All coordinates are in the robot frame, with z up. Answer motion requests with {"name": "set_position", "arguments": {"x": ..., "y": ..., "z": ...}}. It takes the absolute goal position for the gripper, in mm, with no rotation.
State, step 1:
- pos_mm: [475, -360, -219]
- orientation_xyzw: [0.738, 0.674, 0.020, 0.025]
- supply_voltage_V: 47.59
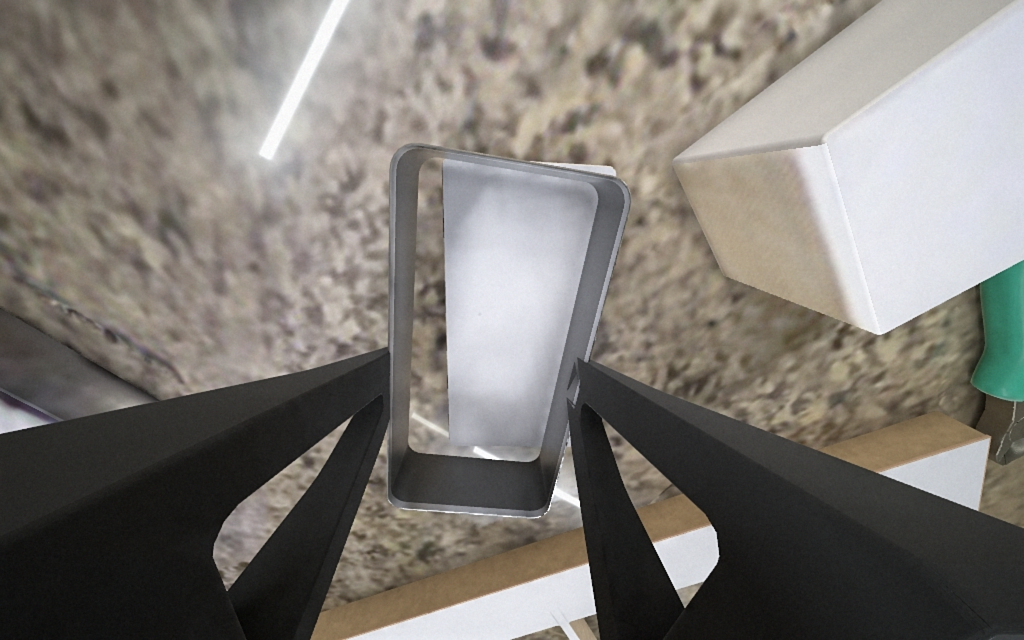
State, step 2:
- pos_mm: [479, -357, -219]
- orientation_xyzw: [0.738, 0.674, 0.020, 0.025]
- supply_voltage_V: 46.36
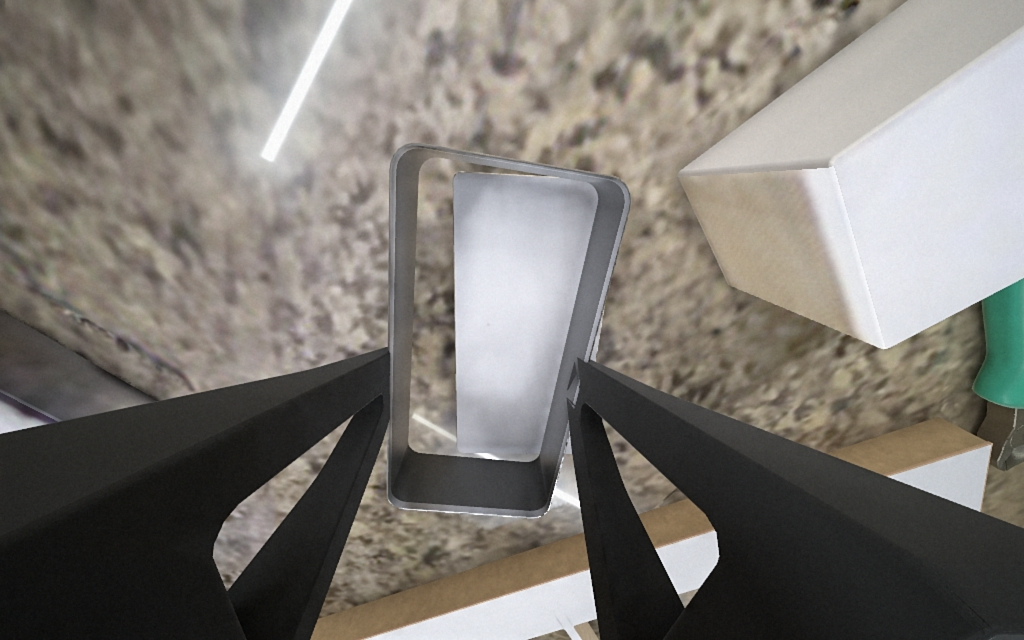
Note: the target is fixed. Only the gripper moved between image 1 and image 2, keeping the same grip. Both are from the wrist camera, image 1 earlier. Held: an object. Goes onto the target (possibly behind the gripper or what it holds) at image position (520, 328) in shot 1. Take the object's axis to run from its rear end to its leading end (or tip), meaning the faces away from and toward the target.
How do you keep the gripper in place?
{"name": "set_position", "arguments": {"x": 479, "y": -357, "z": -219}}
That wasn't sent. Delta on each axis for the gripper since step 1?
[4, 3, 0]
